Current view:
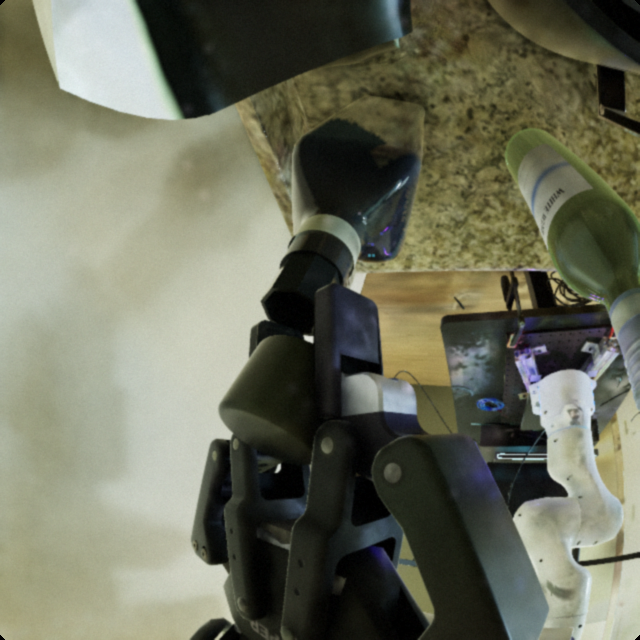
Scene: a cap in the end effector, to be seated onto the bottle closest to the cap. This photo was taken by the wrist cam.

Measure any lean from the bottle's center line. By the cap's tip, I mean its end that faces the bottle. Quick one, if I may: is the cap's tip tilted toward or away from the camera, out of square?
Away
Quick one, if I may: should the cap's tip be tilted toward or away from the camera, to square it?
Toward
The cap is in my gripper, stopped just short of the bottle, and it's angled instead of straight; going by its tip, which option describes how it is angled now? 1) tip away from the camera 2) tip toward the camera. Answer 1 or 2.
1
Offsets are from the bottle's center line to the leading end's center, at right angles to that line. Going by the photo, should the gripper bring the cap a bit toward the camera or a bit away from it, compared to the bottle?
A bit away from the camera, 5.7 mm.
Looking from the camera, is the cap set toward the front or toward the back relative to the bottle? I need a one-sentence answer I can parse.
It is set toward the front.
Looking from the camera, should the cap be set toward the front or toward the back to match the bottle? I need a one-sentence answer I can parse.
It should be set toward the back.
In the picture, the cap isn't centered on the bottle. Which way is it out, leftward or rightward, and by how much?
Rightward, 11.1 mm
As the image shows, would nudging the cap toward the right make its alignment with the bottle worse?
Yes
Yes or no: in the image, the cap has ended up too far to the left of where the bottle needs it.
No
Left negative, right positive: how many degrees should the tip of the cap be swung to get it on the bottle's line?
-5°
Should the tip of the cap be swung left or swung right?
It should be swung left.
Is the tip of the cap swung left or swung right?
It's swung right.
